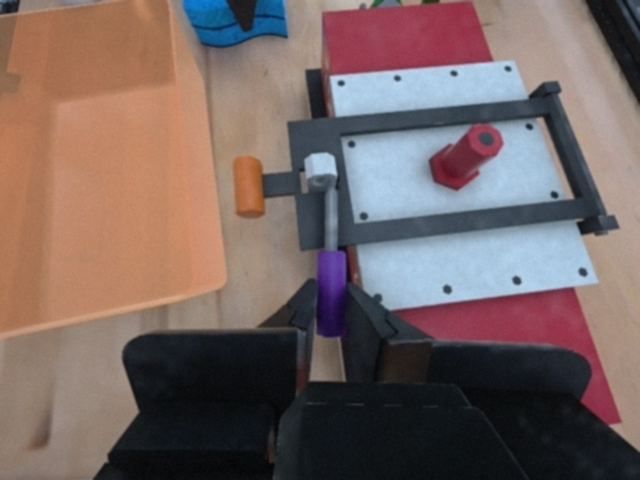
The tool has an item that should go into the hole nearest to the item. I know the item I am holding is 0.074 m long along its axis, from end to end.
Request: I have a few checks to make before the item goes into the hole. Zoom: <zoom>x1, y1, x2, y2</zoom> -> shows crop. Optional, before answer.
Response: <zoom>280, 130, 380, 230</zoom>
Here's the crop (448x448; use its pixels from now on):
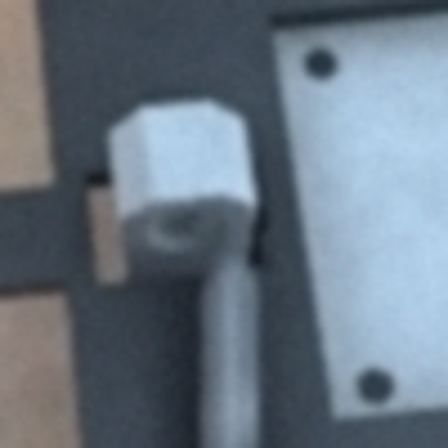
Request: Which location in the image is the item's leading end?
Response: x=230, y=255
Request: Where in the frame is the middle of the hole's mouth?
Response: x=187, y=231
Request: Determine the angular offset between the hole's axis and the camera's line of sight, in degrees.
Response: 63.7
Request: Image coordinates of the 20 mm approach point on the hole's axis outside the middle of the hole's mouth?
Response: x=208, y=389
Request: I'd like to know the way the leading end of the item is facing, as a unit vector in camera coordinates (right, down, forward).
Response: [0.01, -0.99, 0.13]
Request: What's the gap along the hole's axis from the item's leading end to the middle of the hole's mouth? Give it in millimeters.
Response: 4.7 mm
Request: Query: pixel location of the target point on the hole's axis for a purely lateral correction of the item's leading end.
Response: x=192, y=267
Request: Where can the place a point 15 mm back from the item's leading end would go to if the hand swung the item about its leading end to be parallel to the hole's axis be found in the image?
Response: x=247, y=376
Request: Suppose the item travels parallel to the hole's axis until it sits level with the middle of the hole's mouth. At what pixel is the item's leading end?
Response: x=225, y=218
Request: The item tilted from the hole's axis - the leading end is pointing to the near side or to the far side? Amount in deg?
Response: 3.2° to the near side
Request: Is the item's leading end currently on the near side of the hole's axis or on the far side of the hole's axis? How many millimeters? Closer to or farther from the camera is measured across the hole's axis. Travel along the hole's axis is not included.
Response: 1.7 mm to the near side
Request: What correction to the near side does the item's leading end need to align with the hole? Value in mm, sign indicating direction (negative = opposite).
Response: -1.7
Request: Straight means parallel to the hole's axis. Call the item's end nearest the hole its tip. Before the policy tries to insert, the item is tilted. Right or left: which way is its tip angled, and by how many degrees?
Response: Right, 8.0 degrees
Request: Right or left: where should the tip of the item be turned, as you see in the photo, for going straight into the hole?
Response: left
